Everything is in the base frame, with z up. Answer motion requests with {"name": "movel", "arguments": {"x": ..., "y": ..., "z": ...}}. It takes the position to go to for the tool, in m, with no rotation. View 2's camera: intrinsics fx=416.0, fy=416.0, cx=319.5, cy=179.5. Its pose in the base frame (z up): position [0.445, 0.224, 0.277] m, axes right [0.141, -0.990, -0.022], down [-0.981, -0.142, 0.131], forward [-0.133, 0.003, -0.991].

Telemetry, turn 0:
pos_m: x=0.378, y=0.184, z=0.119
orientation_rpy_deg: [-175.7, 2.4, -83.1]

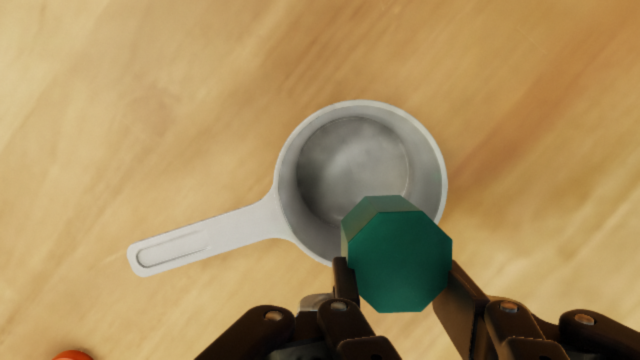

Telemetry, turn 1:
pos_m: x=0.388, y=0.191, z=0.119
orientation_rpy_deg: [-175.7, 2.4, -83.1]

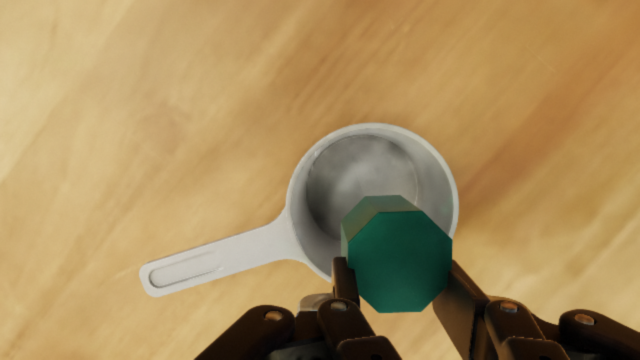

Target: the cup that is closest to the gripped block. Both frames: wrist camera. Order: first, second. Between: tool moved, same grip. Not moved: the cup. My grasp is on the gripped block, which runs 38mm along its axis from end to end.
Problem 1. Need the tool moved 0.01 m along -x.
{"name": "movel", "arguments": {"x": 0.378, "y": 0.191, "z": 0.119}}
